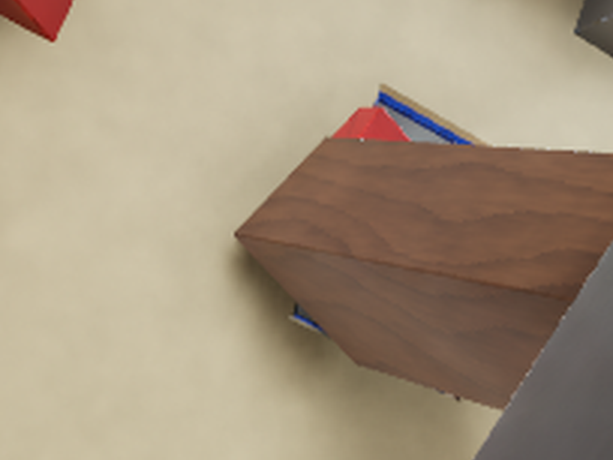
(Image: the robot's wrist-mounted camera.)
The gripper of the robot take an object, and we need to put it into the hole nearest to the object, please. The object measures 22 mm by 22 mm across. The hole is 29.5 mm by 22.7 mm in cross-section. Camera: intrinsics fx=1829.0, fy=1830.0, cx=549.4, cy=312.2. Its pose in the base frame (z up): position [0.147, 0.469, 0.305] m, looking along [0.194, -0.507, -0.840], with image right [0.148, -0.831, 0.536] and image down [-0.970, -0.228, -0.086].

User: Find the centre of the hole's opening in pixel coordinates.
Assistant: [420, 242]
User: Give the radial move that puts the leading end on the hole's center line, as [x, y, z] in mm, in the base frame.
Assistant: [2.5, -12.0, 0.0]
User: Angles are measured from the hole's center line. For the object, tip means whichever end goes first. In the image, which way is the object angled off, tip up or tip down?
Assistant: Tip up
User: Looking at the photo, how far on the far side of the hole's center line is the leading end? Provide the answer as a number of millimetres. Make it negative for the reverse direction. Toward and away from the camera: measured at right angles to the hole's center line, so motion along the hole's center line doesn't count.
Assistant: -12
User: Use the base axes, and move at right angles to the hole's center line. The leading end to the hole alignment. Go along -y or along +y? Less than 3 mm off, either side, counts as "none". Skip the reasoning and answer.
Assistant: -y
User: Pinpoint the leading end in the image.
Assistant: [353, 231]
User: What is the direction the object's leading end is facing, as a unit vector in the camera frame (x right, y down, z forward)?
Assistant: [-0.50, -0.10, 0.86]
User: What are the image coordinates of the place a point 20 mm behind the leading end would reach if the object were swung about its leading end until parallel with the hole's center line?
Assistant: [436, 208]
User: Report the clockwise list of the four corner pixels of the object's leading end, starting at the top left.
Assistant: [356, 100], [469, 230], [350, 361], [229, 233]
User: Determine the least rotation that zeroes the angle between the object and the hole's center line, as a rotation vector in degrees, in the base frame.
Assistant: [0, 11, 0]
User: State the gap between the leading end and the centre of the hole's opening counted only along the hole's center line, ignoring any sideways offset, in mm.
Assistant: 6
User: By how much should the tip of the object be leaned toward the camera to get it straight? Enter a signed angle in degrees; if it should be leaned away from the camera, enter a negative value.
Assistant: 5°
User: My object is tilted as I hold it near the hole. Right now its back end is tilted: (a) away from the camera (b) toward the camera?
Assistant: b
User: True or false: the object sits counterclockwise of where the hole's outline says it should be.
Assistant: False.
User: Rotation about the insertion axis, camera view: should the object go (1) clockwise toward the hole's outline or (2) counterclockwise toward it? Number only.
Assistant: 2
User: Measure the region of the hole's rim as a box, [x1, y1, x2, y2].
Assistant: [292, 85, 538, 399]
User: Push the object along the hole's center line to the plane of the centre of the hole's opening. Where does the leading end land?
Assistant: [330, 237]
